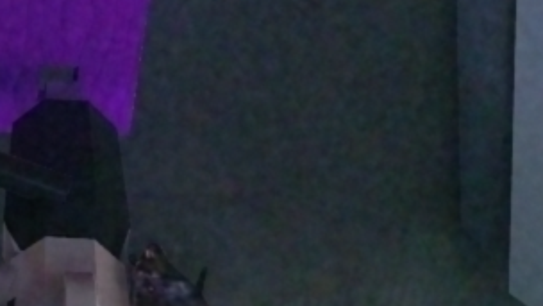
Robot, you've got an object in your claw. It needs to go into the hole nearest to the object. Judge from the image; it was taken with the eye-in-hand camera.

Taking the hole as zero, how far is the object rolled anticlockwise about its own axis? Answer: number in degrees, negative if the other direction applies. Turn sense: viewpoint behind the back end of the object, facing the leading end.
+2
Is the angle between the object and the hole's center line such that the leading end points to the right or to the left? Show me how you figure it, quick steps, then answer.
Leading end at (62, 90)
50 mm back along its center line: (64, 214)
If it were straight, that would be at (82, 205)
The difference has a component of 19.6 px to the left
At about 4.59 px/mm, that's 19.6 / 4.59 = 4.3 mm
Its back end leans asin(4.3 / 50) = 5° that way, so its leading end points to the right
Answer: right
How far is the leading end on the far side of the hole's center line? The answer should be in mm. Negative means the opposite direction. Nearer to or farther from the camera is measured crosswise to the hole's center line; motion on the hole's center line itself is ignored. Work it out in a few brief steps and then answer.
Leading end at (62, 90), hole at (56, 83)
Gap along the axis ≈ 12.2 mm
Pushed straight in, it lands at (58, 70)
Its miss has a component of 13.0 px nearer to the camera
Scale that way ≈ 2.9 px/mm
Offset = 13.0 / 2.9 = 4.5 mm
Answer: -4.5
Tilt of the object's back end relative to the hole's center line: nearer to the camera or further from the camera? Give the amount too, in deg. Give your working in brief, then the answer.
If it were straight, the object would be seen about 30° from end-on
It's seen about 33° from end-on
Its back end leans 33 - 30 = 3° further from the camera, so its leading end points nearer to the camera
Answer: further, 3°
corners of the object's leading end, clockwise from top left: (48, 77), (77, 79), (75, 103), (47, 101)
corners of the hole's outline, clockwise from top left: (39, 66), (77, 67), (74, 101), (36, 99)
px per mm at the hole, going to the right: 3.3
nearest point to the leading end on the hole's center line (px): (60, 104)
